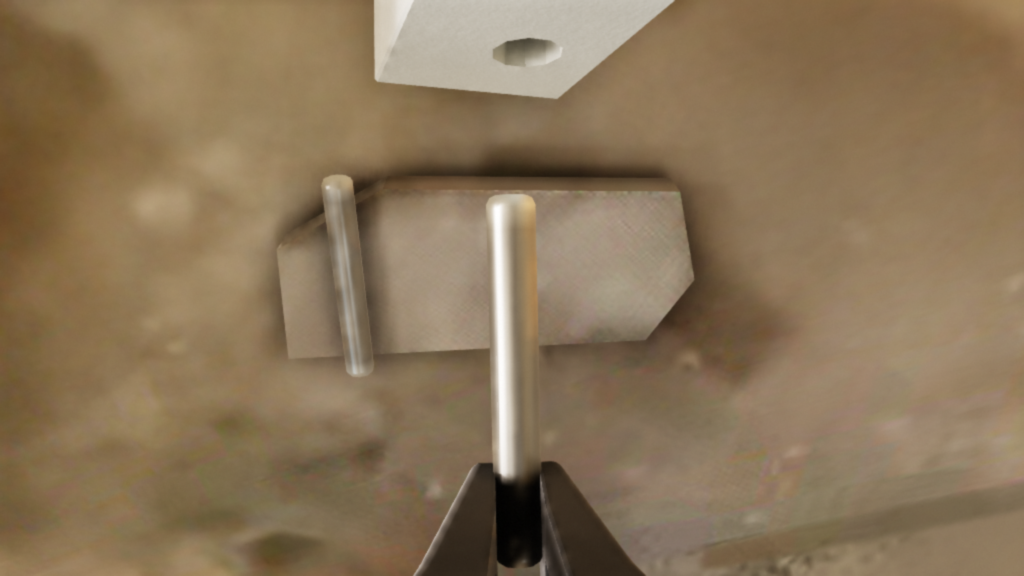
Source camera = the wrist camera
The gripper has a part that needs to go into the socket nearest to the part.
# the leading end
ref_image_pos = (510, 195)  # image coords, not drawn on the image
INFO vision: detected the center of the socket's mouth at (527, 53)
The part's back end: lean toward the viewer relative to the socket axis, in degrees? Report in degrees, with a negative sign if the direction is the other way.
-8
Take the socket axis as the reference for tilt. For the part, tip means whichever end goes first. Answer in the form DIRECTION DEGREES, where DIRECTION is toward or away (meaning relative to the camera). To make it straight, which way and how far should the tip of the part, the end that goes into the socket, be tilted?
away 8
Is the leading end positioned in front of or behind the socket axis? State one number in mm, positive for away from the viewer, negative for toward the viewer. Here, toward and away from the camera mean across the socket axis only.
-4.5
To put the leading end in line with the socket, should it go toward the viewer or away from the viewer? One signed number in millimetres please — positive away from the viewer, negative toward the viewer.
4.5
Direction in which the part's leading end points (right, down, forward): [-0.02, -1.00, -0.06]
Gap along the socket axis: 22.8 mm
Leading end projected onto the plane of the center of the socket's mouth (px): (506, 41)
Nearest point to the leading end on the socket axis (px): (531, 200)
